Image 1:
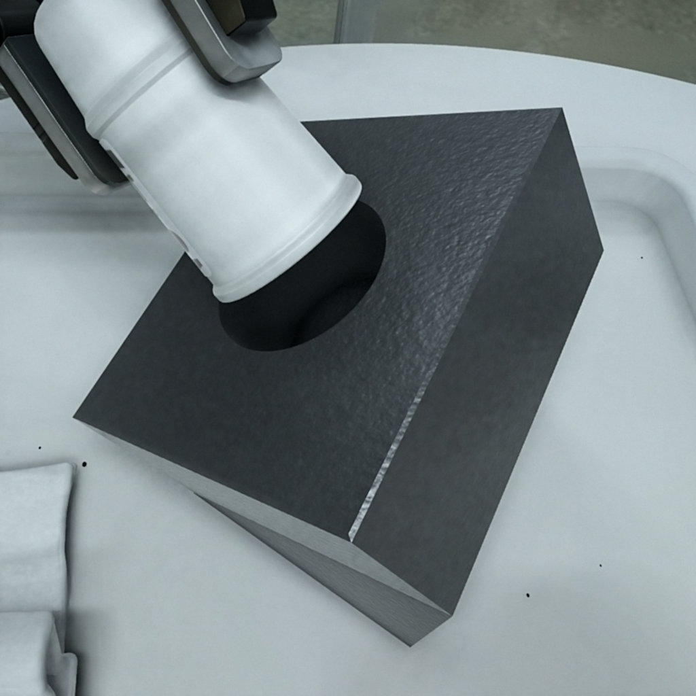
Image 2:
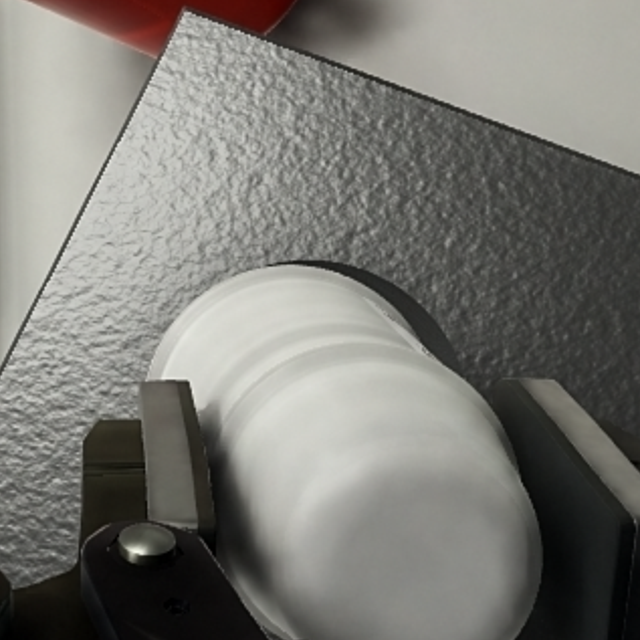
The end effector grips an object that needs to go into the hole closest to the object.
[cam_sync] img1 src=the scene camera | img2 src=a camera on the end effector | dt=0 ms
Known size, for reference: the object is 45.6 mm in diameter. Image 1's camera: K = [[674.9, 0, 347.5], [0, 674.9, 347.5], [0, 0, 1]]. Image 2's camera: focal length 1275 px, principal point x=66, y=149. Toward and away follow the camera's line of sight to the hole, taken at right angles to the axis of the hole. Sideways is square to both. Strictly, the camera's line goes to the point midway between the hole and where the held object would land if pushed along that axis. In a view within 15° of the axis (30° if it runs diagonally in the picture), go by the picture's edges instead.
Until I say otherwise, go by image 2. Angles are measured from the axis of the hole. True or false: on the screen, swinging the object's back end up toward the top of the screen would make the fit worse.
False

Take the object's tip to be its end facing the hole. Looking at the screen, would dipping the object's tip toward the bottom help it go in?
Yes

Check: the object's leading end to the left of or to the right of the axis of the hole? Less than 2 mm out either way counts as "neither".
left

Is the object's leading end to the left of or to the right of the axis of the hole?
left

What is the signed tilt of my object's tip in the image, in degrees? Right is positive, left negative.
-13°

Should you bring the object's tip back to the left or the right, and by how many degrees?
The right, 13°
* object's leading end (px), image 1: x=289, y=241
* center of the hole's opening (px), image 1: x=298, y=269
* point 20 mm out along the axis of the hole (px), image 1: x=256, y=218
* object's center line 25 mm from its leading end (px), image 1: x=222, y=160
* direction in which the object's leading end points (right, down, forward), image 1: [0.60, 0.71, 0.37]
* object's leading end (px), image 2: x=288, y=410
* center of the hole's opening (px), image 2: x=309, y=410
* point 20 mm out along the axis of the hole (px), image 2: x=300, y=393
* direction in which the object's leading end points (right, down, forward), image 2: [0.01, -0.02, 1.00]
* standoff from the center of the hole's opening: 9 mm
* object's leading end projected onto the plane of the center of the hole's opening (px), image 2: x=293, y=417
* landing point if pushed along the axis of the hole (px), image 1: x=307, y=264

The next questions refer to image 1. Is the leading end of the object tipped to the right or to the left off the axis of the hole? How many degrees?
1 deg right
